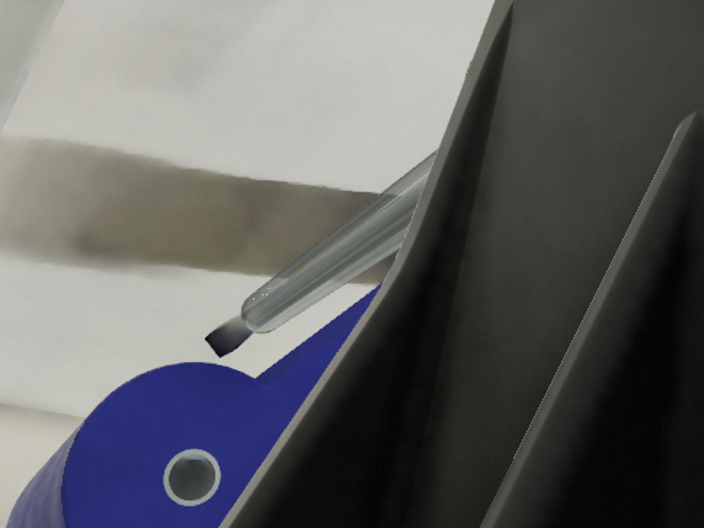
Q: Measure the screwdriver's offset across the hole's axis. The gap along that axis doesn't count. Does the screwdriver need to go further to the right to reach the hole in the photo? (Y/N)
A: Y

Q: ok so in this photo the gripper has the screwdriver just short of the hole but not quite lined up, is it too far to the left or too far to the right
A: too far to the left

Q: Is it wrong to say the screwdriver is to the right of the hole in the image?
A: Yes

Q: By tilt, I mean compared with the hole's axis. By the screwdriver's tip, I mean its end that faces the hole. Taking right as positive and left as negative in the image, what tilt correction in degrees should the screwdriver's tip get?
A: 2°

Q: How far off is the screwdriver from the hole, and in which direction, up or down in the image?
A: 8 mm up

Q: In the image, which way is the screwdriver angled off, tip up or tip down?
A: Tip up

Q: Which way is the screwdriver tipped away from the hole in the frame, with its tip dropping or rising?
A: rising

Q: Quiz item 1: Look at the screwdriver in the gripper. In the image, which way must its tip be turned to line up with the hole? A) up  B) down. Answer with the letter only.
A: B
